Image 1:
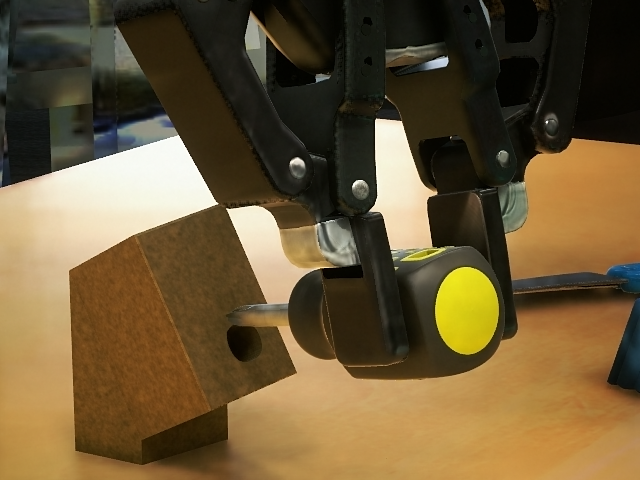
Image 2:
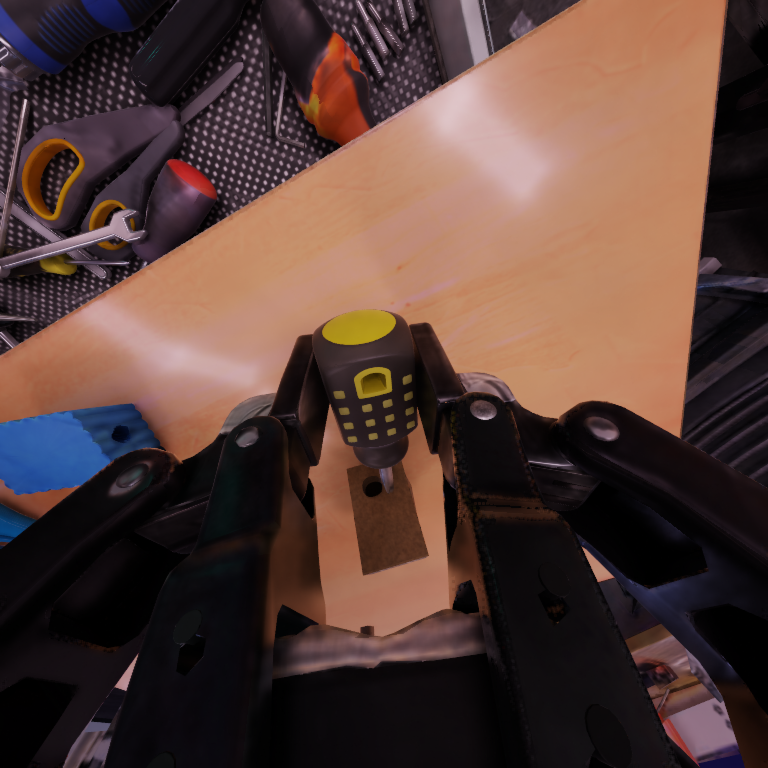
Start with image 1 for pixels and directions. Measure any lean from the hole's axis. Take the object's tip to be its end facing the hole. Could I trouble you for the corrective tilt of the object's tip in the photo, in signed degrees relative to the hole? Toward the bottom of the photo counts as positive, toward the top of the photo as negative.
+14°
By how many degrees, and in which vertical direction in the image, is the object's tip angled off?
14° up
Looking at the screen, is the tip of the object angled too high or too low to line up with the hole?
Too high
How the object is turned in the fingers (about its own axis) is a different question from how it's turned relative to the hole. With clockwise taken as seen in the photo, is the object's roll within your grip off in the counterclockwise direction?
Yes
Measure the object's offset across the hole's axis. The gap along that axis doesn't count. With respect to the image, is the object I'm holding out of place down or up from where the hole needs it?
up
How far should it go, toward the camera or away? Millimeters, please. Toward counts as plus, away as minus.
-8.8 mm
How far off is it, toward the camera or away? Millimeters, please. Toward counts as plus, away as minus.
+8.8 mm
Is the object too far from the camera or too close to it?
Too close to the camera, by 8.8 mm.
